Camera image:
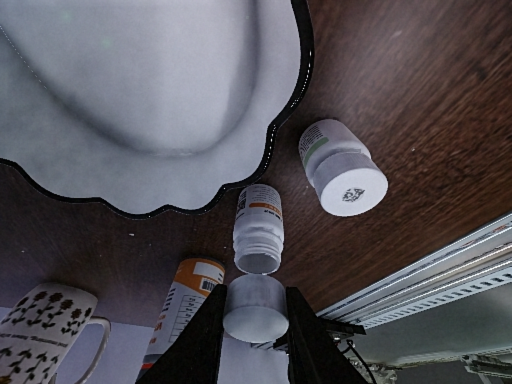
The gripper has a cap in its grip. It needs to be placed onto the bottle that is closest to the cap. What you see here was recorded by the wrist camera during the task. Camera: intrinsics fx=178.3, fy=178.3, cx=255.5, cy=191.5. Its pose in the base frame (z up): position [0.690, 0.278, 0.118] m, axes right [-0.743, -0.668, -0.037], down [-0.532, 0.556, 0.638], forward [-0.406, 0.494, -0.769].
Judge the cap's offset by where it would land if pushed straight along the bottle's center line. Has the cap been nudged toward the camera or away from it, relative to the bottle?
Away from it
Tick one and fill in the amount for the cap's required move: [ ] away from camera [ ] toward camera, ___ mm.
Toward camera, 3.0 mm
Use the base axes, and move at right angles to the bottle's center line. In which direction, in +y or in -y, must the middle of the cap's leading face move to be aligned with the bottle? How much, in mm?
-y, 2.3 mm
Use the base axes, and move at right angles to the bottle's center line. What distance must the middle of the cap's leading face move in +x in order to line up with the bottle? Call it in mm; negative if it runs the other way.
+1.9
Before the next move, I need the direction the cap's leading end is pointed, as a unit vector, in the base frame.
[-0.15, 0.17, -0.97]
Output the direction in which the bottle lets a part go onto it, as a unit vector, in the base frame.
[0.00, 0.00, -1.00]
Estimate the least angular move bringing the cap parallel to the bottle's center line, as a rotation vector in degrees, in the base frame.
[-10, -9, 0]
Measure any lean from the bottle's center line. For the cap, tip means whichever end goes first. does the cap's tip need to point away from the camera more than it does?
no
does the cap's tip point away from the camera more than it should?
yes
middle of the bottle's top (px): [257, 264]
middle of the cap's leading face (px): [256, 293]
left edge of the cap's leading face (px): [227, 292]
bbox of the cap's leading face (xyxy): [227, 273, 285, 310]
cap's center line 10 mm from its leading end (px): [255, 314]
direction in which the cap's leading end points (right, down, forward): [0.03, -0.44, 0.90]
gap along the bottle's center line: 13.8 mm
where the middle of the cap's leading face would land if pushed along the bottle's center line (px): [257, 267]
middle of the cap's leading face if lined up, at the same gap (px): [256, 291]
